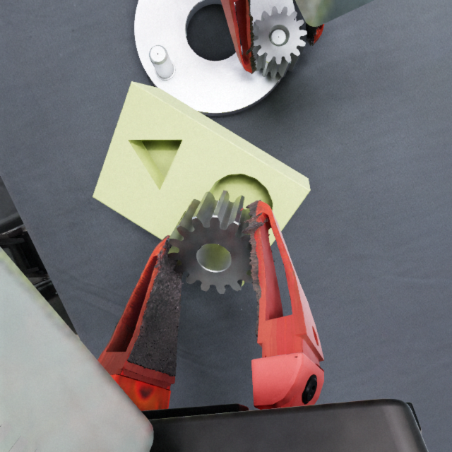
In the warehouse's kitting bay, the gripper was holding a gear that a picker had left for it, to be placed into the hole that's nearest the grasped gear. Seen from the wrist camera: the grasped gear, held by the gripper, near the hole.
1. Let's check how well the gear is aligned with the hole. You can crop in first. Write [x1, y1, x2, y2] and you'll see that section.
[130, 140, 300, 310]
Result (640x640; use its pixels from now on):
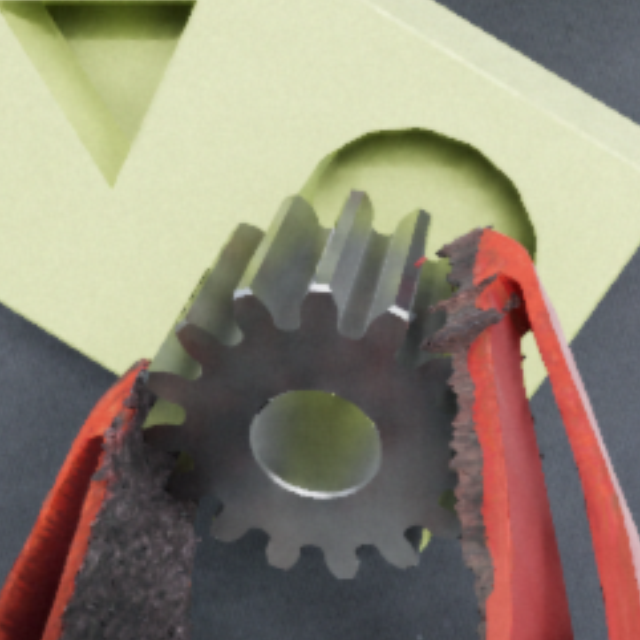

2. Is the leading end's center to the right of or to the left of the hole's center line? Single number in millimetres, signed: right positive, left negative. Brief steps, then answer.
Leading end at (351, 331), hole at (408, 255)
Gap along the axis ≈ 39.1 mm
Pushed straight in, it lands at (406, 252)
Its miss has a component of 1.7 px left
Scale that way ≈ 5.81 px/mm
Offset = 1.7 / 5.81 = 0.3 mm
So: -0.3

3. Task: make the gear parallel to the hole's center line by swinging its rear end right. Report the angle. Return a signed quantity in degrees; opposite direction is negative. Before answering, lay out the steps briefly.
Leading end at (351, 331)
20 mm back along its center line: (324, 418)
If it were straight, that would be at (311, 390)
The difference has a component of 11.2 px right
At about 8.13 px/mm, that's 11.2 / 8.13 = 1.4 mm
Its rear end leans asin(1.4 / 20) = 4° that way, so its leading end points left
So: -4

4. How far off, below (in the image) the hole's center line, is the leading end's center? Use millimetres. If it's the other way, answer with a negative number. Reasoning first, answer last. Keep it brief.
Leading end at (351, 331), hole at (408, 255)
Gap along the axis ≈ 39.1 mm
Pushed straight in, it lands at (406, 252)
Its miss has a component of 3.0 px toward the top of the picture
Scale that way ≈ 5.67 px/mm
Offset = 3.0 / 5.67 = 0.5 mm
So: -0.5

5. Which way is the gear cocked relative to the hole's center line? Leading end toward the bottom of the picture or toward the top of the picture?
Up

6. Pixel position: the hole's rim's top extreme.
(410, 127)

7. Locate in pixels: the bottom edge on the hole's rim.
(406, 373)

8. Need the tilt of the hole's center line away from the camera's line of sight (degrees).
20

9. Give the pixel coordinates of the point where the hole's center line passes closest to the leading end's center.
(353, 335)
